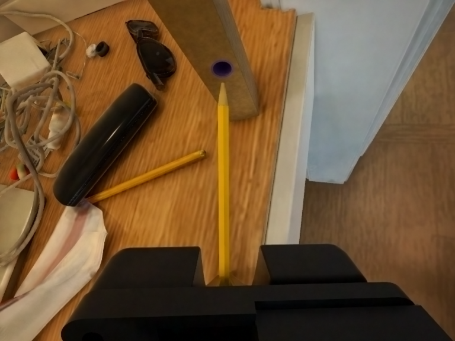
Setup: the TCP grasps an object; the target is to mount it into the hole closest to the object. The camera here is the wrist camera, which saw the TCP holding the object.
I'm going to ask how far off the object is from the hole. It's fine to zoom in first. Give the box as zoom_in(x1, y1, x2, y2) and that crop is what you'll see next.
zoom_in(180, 40, 280, 140)
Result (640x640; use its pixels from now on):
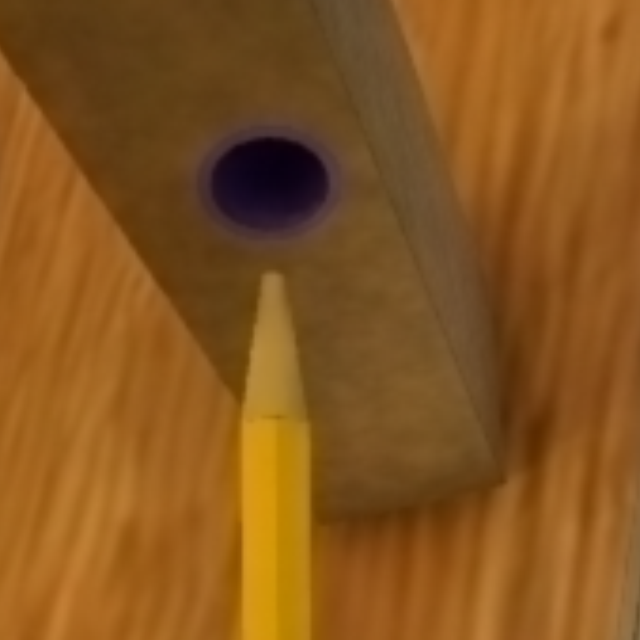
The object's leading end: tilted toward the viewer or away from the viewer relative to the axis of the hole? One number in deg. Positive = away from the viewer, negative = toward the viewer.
-22
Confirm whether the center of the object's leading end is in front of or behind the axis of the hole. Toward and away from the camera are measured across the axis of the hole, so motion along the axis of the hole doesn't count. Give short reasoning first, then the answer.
Leading end at (273, 275), hole at (269, 186)
Gap along the axis ≈ 12.9 mm
Pushed straight in, it lands at (271, 171)
Its miss has a component of 14.1 px toward the viewer
Scale that way ≈ 7.73 px/mm
Offset = 14.1 / 7.73 = 1.8 mm
Answer: in front
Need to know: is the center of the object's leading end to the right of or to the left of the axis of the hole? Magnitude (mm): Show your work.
Leading end at (273, 275), hole at (269, 186)
Gap along the axis ≈ 12.9 mm
Pushed straight in, it lands at (271, 171)
Its miss has a component of 1.9 px to the right
Scale that way ≈ 9.78 px/mm
Offset = 1.9 / 9.78 = 0.2 mm
Answer: right, 0.2 mm
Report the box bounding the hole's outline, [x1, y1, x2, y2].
[209, 137, 329, 231]
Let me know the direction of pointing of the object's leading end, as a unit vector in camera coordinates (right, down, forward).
[-0.01, -1.00, -0.05]
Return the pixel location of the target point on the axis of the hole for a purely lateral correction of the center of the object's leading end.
(271, 289)
